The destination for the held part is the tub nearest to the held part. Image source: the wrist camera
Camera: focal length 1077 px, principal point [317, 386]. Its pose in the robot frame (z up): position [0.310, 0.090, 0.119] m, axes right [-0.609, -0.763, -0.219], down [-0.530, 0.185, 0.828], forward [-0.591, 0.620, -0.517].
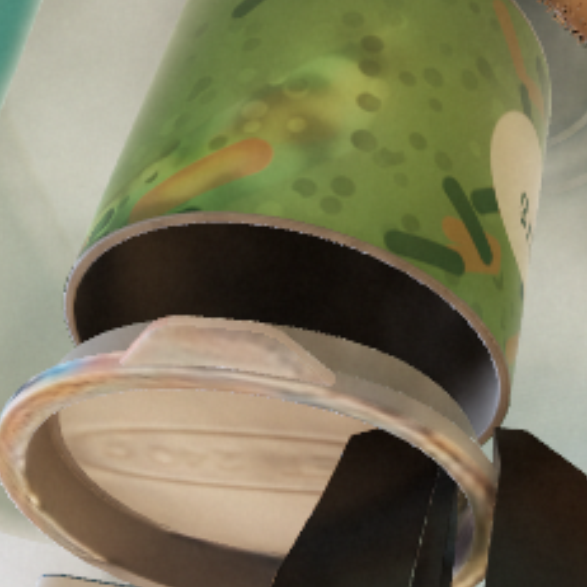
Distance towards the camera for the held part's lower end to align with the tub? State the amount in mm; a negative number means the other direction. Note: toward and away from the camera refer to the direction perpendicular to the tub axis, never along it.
-1.3
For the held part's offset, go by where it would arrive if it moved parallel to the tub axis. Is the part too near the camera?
Yes
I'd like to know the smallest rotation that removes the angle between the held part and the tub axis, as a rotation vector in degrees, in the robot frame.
[-5, 0, 0]
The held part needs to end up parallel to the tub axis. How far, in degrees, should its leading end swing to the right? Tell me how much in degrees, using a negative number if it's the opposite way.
3
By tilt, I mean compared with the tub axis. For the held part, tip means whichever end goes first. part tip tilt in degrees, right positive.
-3
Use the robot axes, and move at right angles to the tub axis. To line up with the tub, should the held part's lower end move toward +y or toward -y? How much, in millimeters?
+y, 1.1 mm
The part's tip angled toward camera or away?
away
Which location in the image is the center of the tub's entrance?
[282, 367]
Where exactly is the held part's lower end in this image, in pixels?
[261, 449]
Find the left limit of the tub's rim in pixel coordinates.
[74, 307]
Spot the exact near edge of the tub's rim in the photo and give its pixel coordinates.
[320, 237]
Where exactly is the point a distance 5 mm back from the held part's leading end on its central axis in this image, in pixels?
[254, 481]
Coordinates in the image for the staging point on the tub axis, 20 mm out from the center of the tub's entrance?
[245, 495]
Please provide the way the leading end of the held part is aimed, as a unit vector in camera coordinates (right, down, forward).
[0.15, -0.81, 0.57]
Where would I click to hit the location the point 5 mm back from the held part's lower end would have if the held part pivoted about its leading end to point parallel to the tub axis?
[251, 482]
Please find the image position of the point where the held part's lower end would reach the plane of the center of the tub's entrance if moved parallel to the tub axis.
[285, 363]
